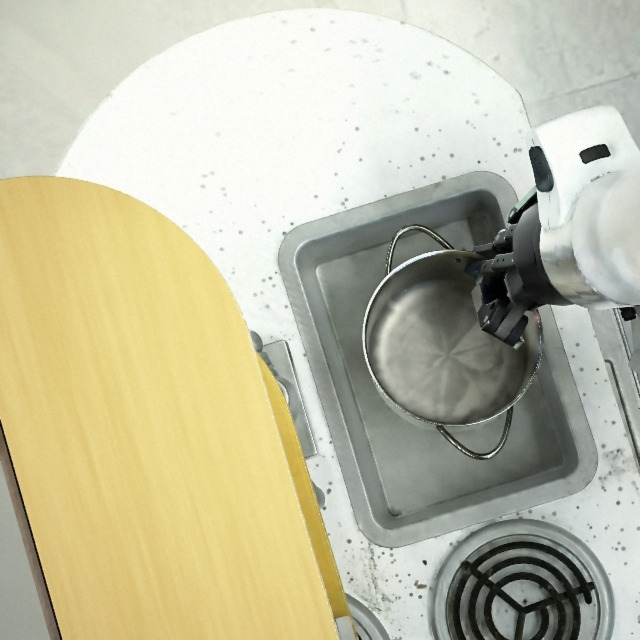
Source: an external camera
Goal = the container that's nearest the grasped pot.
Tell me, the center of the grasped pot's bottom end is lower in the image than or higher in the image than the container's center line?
Lower
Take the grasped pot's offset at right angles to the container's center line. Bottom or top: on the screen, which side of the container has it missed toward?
bottom
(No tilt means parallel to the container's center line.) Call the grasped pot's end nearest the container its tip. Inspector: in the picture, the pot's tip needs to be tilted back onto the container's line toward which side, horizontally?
Right
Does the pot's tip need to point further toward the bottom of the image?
No
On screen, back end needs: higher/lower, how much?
Lower, 7°
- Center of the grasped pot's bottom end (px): x=447, y=355
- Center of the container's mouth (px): x=436, y=357
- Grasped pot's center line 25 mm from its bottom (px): x=449, y=348
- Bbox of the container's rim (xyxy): [290, 183, 583, 533]
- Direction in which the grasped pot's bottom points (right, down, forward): [0.00, 0.22, 0.97]
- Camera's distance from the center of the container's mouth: 184.8 cm
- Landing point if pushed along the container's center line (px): x=448, y=359
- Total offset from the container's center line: 8.9 mm
